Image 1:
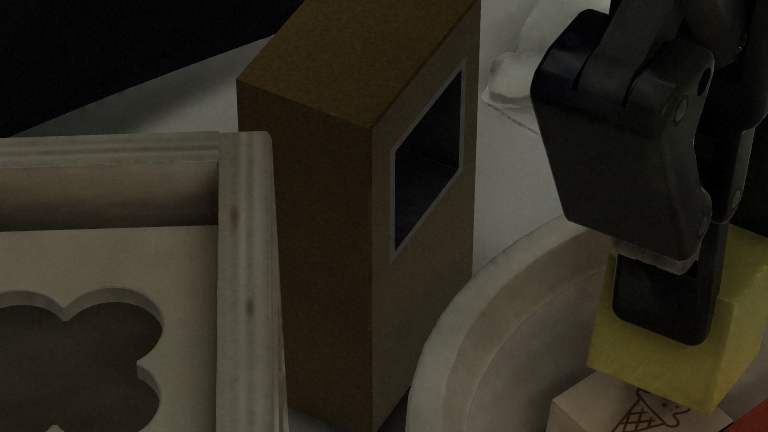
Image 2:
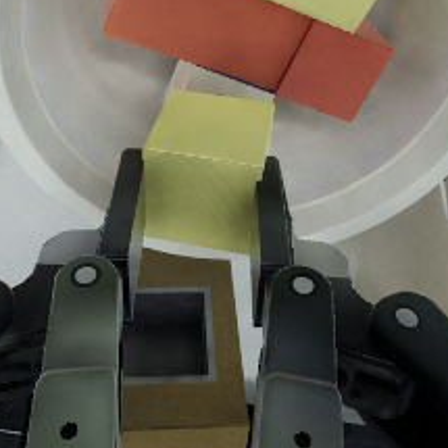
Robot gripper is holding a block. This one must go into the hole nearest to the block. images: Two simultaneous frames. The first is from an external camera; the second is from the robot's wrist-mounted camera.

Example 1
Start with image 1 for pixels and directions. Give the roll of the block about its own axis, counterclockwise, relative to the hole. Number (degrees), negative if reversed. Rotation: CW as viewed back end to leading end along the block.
-15

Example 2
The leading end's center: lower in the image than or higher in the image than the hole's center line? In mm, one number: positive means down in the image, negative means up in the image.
+9.6

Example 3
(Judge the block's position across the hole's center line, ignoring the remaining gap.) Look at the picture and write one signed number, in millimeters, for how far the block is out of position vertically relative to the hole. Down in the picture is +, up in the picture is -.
+9.6 mm

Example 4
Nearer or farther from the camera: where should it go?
farther

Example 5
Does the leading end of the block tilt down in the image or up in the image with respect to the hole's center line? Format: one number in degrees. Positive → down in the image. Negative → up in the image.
0

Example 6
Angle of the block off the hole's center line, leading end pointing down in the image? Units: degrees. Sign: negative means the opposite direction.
0

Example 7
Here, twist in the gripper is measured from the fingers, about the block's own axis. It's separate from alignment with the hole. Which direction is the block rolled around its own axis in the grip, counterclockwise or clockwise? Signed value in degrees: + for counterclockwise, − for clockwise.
-10

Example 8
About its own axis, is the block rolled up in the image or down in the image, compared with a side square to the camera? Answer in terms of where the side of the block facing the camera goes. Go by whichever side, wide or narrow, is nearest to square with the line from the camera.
down
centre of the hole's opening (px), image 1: (428, 160)
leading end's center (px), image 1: (623, 280)
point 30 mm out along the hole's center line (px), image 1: (544, 204)
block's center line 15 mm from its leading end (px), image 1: (685, 304)
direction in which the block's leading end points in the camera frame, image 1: [-0.88, -0.35, 0.34]
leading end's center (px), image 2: (207, 209)
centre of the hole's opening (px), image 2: (159, 331)
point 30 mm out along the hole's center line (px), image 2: (159, 270)
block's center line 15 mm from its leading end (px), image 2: (210, 168)
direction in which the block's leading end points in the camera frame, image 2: [-0.05, 0.87, 0.50]
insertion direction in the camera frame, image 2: [-0.05, 0.86, 0.51]
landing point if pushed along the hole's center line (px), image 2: (200, 333)
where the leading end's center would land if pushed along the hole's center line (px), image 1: (399, 194)
